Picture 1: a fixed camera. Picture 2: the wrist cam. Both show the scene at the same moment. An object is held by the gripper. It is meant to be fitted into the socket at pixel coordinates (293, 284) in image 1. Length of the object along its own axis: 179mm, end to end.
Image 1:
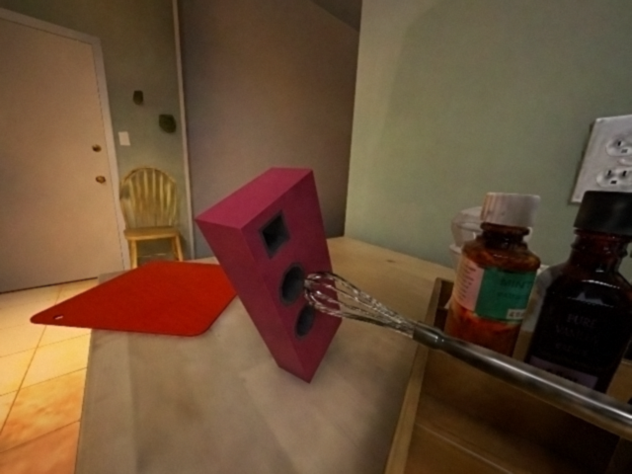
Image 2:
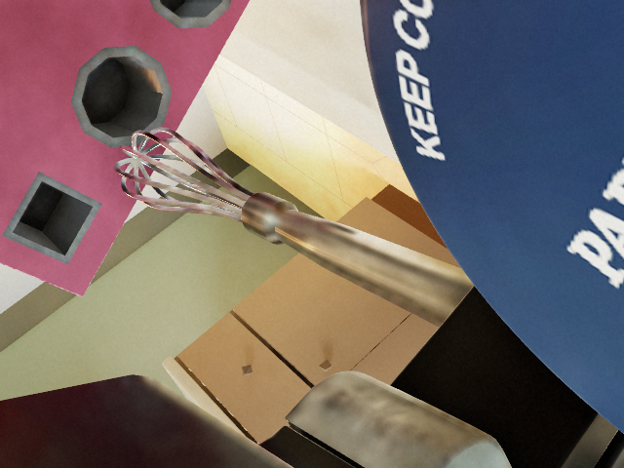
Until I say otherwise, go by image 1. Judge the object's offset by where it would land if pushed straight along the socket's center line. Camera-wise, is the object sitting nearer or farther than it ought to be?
nearer
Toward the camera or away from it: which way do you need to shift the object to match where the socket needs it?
Away
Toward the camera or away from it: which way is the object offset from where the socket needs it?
Toward
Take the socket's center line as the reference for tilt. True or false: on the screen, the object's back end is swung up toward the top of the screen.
False
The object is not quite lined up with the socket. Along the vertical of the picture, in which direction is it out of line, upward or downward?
Upward
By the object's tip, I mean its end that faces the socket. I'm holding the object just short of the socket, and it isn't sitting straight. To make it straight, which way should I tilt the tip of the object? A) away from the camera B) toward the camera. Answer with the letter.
B
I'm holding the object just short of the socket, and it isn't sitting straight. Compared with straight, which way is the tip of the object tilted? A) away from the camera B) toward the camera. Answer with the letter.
A
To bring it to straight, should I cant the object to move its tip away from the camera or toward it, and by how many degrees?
Tip toward the camera, 2°
